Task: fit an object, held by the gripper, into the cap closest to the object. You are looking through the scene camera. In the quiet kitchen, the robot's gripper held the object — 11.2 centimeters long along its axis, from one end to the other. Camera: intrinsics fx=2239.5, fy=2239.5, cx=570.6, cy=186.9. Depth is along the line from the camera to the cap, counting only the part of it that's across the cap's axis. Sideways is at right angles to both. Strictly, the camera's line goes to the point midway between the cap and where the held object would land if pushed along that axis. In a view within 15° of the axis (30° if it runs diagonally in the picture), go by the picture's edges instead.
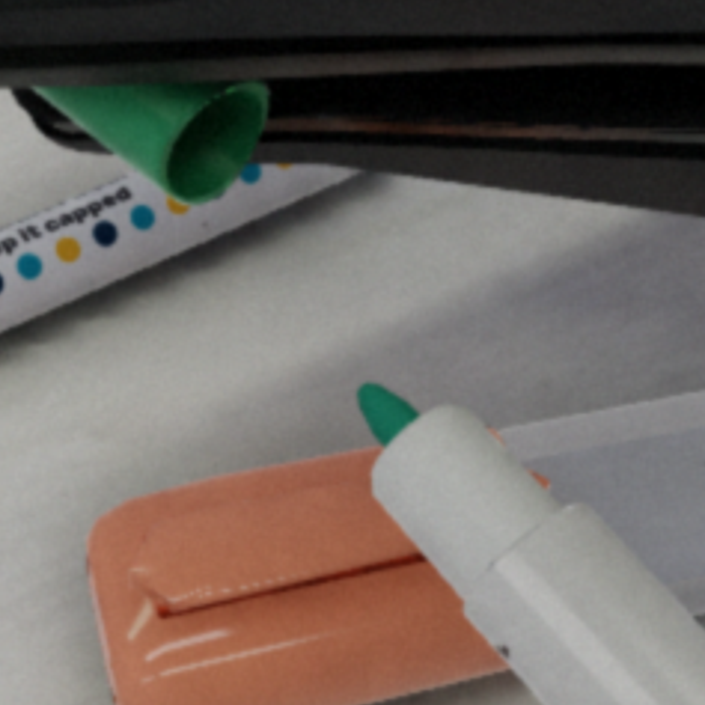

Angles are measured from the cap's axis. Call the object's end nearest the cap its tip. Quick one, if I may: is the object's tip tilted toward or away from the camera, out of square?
Toward
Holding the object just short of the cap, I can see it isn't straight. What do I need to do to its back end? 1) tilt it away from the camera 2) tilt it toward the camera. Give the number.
2
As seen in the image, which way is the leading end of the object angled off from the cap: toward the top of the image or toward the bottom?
top
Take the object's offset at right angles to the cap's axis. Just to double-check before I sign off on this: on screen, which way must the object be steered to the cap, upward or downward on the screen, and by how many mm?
Upward, 8 mm
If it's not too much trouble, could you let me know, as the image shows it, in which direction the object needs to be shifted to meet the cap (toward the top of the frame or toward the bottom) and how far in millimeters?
Toward the top of the frame, 8 mm
